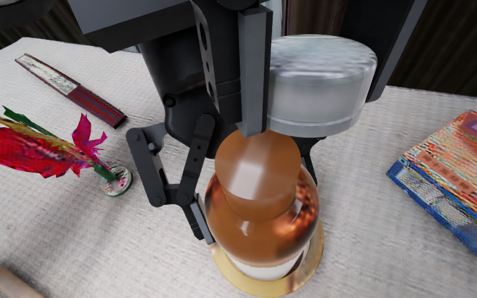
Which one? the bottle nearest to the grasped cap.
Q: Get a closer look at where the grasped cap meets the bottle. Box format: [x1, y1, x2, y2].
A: [130, 0, 420, 290]
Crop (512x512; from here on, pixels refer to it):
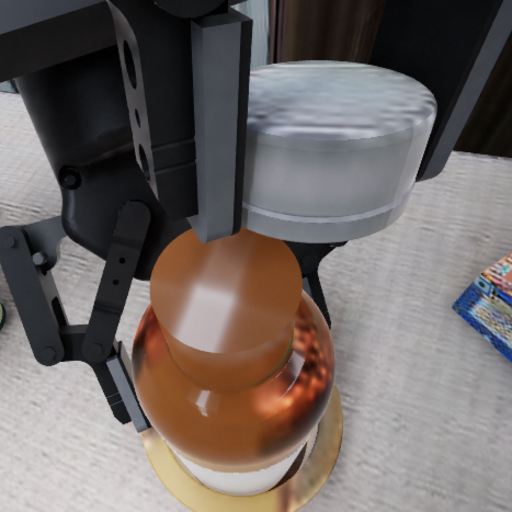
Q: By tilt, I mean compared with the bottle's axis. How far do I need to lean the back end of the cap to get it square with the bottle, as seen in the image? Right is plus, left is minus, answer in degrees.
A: -2.2°
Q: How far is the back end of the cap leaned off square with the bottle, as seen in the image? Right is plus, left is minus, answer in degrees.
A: 2.2°
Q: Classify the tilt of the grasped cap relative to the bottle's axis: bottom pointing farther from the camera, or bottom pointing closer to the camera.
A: Closer
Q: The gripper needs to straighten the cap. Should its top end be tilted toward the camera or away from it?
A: toward
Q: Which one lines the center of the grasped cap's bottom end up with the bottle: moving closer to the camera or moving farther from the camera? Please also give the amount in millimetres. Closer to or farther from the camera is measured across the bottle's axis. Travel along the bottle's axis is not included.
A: Closer, 17 mm
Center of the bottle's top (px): (223, 280)
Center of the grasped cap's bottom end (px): (303, 183)
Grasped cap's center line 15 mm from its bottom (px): (313, 113)
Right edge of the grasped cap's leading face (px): (405, 185)
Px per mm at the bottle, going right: 4.5
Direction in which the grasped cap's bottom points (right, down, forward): [0.06, 0.74, 0.67]
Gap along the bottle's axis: 12 mm
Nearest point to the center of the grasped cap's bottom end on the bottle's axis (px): (219, 248)
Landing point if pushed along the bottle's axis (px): (298, 220)
